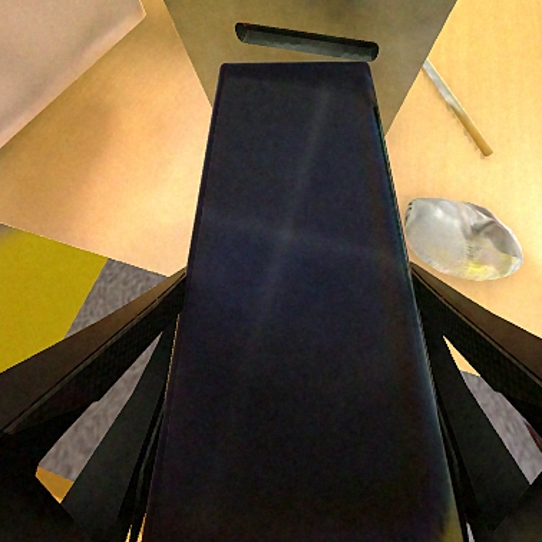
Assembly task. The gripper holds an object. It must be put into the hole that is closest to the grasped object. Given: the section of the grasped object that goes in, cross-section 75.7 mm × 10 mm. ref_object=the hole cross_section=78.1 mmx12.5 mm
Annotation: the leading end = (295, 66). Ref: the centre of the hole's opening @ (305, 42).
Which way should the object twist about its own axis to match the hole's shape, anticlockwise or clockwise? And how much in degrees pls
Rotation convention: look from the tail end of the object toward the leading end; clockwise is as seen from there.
1° clockwise

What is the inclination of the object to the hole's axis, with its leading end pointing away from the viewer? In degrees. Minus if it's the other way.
4

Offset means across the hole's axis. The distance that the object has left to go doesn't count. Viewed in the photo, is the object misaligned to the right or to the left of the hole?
Left

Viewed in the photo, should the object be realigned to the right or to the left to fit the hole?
Right

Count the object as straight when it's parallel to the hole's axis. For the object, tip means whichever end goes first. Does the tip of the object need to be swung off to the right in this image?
Yes.

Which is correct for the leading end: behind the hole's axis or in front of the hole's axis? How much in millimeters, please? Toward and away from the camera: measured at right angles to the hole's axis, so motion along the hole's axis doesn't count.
1.0 mm behind

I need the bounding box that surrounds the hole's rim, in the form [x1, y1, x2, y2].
[236, 23, 378, 61]

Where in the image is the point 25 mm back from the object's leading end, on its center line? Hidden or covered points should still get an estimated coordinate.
(296, 104)

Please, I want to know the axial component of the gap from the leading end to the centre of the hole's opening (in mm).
17.9

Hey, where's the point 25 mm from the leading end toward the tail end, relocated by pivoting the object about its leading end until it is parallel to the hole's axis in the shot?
(284, 104)

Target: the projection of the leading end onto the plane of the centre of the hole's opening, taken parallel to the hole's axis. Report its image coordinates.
(301, 42)
